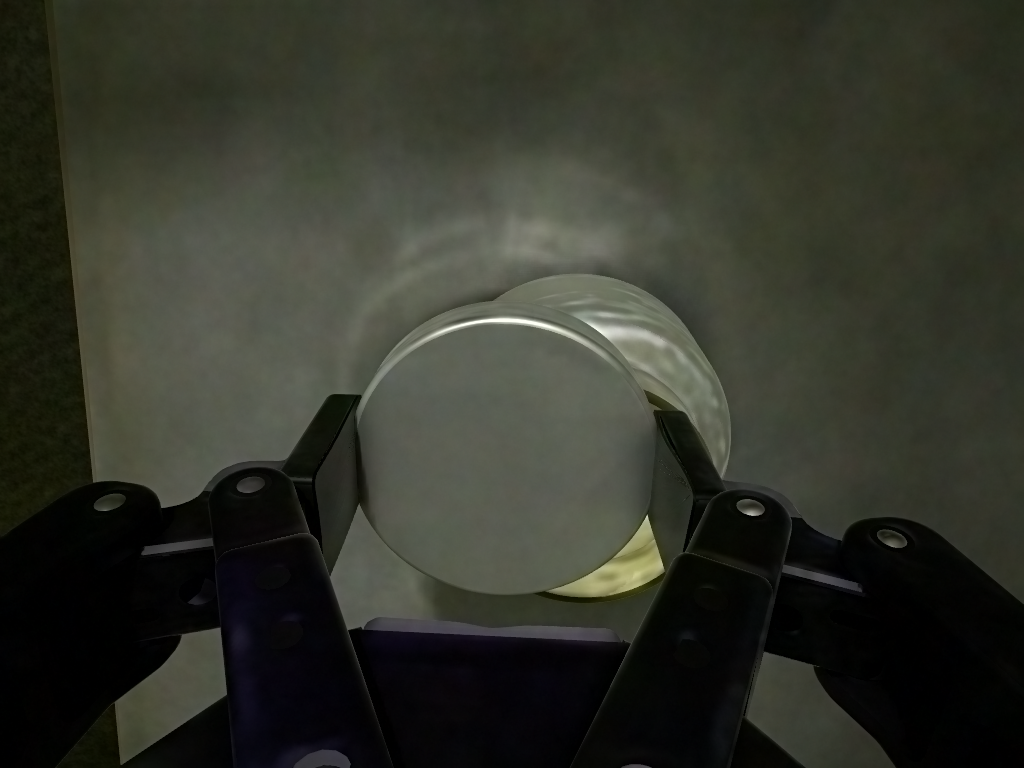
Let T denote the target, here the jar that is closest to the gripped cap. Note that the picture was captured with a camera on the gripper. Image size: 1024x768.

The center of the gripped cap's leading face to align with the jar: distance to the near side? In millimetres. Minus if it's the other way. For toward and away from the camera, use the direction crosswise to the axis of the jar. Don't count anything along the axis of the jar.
-16.8
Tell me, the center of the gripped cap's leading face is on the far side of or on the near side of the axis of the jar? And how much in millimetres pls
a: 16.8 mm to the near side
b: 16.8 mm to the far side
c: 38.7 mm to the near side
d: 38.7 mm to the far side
a
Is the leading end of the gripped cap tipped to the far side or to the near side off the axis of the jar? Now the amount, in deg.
Far side, 0.9°
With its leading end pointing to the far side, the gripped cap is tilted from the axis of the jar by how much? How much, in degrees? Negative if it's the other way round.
0.9
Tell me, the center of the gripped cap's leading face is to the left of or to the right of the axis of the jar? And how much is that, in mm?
Left, 17.7 mm
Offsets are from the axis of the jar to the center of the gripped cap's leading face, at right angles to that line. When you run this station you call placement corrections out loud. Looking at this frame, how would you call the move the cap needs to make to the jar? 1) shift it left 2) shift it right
2
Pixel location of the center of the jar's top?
(587, 501)
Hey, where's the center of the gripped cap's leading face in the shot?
(506, 441)
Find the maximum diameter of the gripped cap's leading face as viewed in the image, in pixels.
289 px
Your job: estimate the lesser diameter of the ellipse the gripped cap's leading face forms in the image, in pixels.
261 px
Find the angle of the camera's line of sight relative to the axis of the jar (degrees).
31.9°
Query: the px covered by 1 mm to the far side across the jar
3.7
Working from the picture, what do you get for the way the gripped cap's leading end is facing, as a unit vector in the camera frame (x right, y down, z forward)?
[0.02, -0.36, 0.93]
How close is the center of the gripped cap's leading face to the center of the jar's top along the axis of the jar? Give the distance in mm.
0.9 mm
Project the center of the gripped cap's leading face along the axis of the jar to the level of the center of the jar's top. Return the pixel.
(506, 439)
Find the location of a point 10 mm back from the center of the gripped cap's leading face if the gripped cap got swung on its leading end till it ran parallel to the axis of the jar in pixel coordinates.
(504, 462)
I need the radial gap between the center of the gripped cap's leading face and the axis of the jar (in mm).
24.4 mm
